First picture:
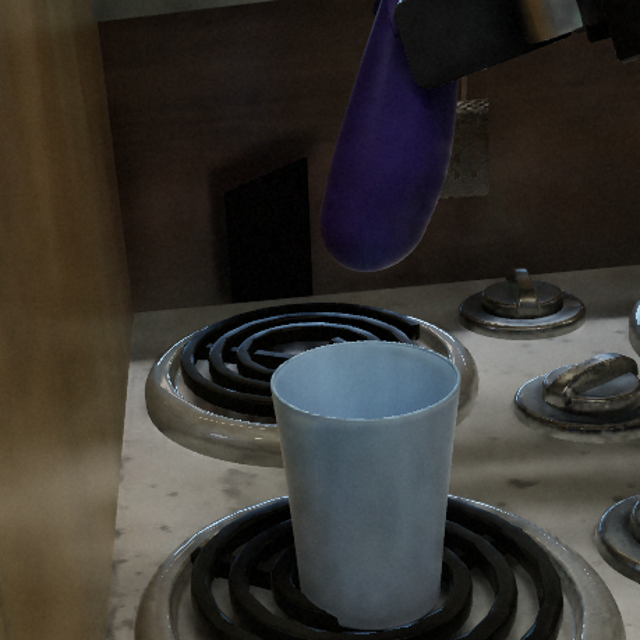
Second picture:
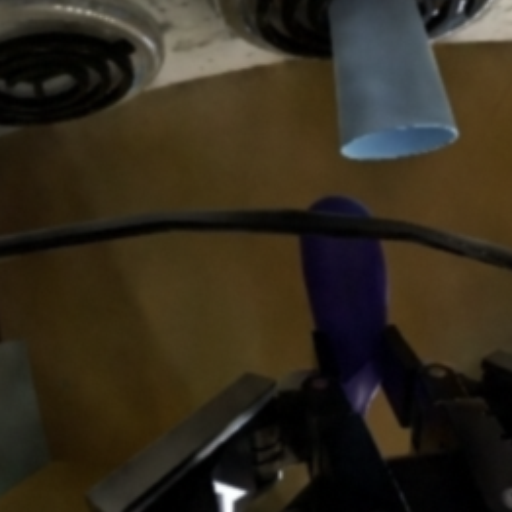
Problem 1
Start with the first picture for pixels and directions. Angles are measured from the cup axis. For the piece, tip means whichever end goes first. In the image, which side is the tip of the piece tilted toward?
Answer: Left
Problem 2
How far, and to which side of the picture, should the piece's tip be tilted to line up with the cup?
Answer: 14.2° to the right
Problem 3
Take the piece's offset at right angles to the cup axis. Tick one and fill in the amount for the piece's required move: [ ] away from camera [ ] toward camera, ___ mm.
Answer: Toward camera, 30.9 mm
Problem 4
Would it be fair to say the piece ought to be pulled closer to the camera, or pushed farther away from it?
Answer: pulled
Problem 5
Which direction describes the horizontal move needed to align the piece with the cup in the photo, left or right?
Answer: Right
